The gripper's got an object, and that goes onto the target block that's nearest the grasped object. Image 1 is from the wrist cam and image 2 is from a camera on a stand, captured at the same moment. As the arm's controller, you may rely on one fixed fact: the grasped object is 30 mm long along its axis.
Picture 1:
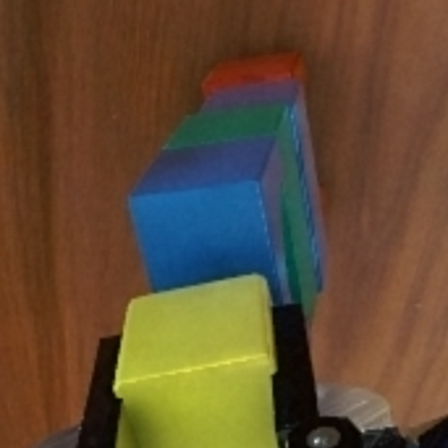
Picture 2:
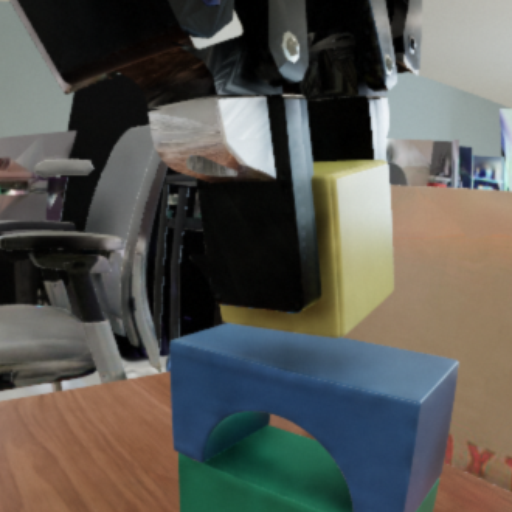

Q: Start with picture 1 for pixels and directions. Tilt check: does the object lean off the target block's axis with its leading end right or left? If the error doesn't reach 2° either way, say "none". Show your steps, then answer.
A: Leading end at (211, 340)
20 mm back along its center line: (211, 398)
If it were straight, that would be at (192, 397)
The difference has a component of 17.6 px right
At about 5.22 px/mm, that's 17.6 / 5.22 = 3.4 mm
Its back end leans asin(3.4 / 20) = 10° that way, so its leading end points left
Answer: Left

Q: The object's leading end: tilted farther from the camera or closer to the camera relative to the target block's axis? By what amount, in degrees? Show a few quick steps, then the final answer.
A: If it were straight, the object would be seen about 36° from end-on
It's seen about 34° from end-on
Its back end leans 36 - 34 = 2° closer to the camera, so its leading end points farther from the camera
Answer: 2° farther

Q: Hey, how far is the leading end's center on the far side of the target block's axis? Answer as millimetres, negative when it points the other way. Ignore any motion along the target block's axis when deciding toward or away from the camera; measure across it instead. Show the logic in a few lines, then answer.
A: Picture 1: leading end at (211, 340), target block at (220, 313)
Picture 2: leading end at (311, 307), target block at (311, 350)
Let g be the gap along the axis, d the offset away from picture 1's camera, and s the offset to the right in picture 1
s ≈ 0.1 mm
In picture 1 it looks 5.9 mm out along the axis: 0.55 g + 0.83 d = 5.9
In picture 2 it looks 9.3 mm out along the axis: 0.95 g + 0.25 d - 0.17 s = 9.3
Solving: g = 9.6 mm, d = 0.7 mm
Answer: 0.7

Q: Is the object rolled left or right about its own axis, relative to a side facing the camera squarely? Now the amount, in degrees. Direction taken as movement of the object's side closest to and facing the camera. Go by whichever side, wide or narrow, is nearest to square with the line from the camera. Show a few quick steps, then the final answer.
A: Across its leading end, its midline runs from (146, 353) to (279, 326)
Square to the camera, that would run from (143, 339) to (280, 341)
So it's rolled about 15° left
Answer: 15° left

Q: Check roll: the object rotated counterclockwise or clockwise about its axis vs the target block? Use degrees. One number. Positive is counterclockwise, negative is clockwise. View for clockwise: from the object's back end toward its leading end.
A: 1

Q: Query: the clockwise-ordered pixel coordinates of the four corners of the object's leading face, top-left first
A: (126, 297), (265, 268), (291, 379), (164, 403)

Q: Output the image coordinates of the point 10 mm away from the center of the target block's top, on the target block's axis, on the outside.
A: (211, 338)

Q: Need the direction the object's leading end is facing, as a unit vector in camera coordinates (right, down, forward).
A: [-0.01, -0.58, 0.81]

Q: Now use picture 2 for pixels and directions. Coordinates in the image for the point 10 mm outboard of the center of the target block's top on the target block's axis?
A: (313, 306)

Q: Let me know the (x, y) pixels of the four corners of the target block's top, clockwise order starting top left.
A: (166, 339), (242, 317), (460, 358), (419, 402)

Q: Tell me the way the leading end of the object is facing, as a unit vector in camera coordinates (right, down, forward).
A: [0.12, 0.94, 0.31]

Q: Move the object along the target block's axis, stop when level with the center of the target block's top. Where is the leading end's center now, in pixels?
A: (309, 349)

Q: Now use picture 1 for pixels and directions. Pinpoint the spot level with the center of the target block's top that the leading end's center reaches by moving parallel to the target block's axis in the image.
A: (219, 315)
